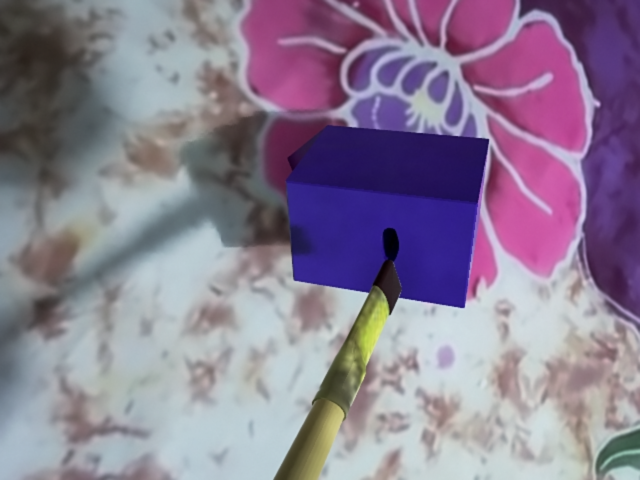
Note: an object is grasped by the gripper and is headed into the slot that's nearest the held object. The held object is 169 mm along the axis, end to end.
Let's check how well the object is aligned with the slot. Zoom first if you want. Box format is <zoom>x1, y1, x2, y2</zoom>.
<zoom>270, 180, 540, 450</zoom>
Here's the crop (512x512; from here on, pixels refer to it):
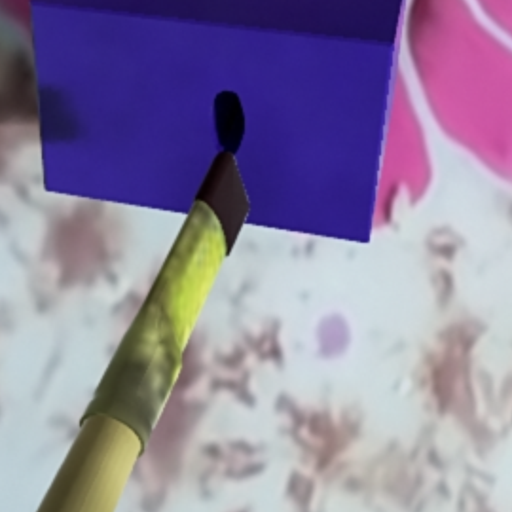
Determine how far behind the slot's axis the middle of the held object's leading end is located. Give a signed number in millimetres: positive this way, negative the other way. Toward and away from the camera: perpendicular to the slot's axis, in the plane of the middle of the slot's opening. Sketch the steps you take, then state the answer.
Leading end at [234, 178], slot at [226, 123]
Gap along the axis ≈ 16.8 mm
Pushed straight in, it lands at [258, 108]
Its miss has a component of 25.2 px toward the viewer
Scale that way ≈ 5.83 px/mm
Offset = 25.2 / 5.83 = 4.3 mm
Answer: -4.3
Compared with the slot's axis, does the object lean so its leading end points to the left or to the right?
Right
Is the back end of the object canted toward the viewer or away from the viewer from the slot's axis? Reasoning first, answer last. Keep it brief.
If it were straight, the object would be seen about 38° from end-on
It's seen about 45° from end-on
Its back end leans 45 - 38 = 7° away from the viewer, so its leading end points toward the viewer
Answer: Away
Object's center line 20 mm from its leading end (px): [181, 289]
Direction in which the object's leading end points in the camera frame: [0.39, -0.60, 0.70]
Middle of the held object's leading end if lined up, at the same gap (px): [200, 193]
